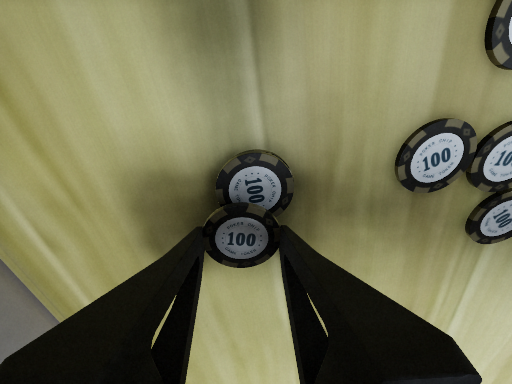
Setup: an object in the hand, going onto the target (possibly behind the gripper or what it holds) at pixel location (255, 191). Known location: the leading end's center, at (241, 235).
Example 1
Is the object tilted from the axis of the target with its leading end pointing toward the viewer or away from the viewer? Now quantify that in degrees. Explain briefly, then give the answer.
If it were straight, the object would be seen about 38° from end-on
It's seen about 39° from end-on
Its rear end leans 39 - 38 = 1° away from the viewer, so its leading end points toward the viewer
Answer: 1° toward

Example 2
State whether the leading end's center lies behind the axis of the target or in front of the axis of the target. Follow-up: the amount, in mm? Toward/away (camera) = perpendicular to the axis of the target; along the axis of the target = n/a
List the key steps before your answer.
Leading end at (241, 235), target at (255, 191)
Gap along the axis ≈ 8.3 mm
Pushed straight on, it lands at (241, 225)
Its miss has a component of 33.7 px away from the viewer
Scale that way ≈ 1.61 px/mm
Offset = 33.7 / 1.61 = 20.9 mm
Answer: 20.9 mm behind

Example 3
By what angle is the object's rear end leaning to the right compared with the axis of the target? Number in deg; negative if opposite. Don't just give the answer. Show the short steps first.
Leading end at (241, 235)
10 mm back along its center line: (241, 248)
If it were straight, that would be at (242, 248)
The difference has a component of 0.1 px to the left
At about 2.09 px/mm, that's 0.1 / 2.09 = 0.0 mm
Its rear end leans asin(0.0 / 10) = 0° that way
Answer: 0

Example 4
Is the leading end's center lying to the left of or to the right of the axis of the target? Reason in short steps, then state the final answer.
Leading end at (241, 235), target at (255, 191)
Gap along the axis ≈ 8.3 mm
Pushed straight on, it lands at (241, 225)
Its miss has a component of 15.4 px to the left
Scale that way ≈ 1.88 px/mm
Offset = 15.4 / 1.88 = 8.2 mm
Answer: left

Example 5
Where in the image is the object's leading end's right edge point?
(280, 232)
